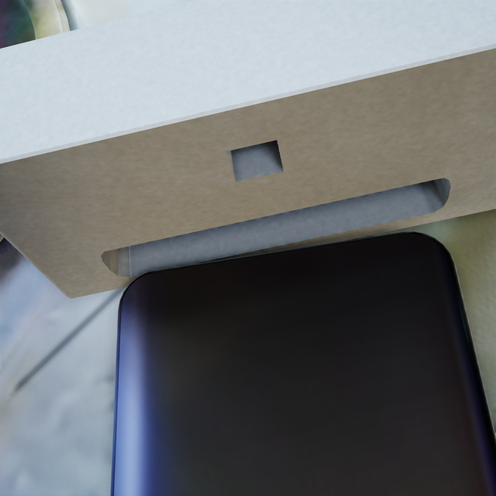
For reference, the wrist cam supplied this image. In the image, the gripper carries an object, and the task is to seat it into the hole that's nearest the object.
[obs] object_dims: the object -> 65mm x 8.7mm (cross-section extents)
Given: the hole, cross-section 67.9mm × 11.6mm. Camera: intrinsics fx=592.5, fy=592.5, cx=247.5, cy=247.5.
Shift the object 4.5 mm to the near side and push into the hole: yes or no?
No. Swing the object's rear end 5.2 deg right and 3.7 deg to the near side, pivoting on its leading end. Twist it 3.4 deg clockwise, as seen from its rear end. Then make that move, and guide it straight in.
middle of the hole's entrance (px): (274, 231)
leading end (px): (276, 256)
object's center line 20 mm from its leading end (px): (285, 354)
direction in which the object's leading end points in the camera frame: [-0.06, -0.89, 0.44]
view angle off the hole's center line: 58.4 deg
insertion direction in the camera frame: [-0.14, -0.85, 0.51]
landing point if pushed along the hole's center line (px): (274, 243)
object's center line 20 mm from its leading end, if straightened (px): (295, 350)
